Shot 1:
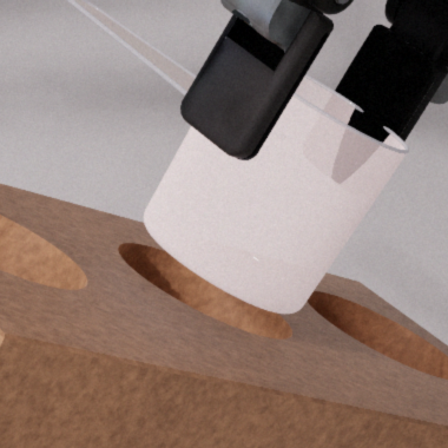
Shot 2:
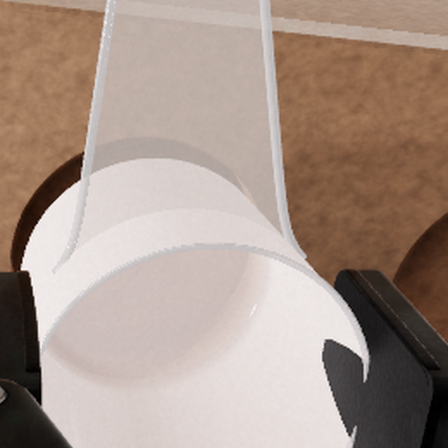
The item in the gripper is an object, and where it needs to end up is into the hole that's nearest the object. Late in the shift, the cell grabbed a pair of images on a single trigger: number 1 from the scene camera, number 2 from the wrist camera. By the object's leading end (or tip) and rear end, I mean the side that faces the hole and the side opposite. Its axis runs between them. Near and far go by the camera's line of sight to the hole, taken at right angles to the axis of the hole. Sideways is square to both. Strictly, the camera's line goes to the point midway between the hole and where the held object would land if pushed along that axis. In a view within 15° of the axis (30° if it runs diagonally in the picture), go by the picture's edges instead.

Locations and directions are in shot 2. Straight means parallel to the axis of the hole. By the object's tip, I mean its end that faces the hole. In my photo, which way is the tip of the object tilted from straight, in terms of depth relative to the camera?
Toward the camera

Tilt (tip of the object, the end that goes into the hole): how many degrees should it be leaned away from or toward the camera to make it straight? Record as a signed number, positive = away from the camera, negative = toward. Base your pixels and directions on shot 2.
4°

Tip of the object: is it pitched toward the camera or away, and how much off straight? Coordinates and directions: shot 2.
Toward, 4°
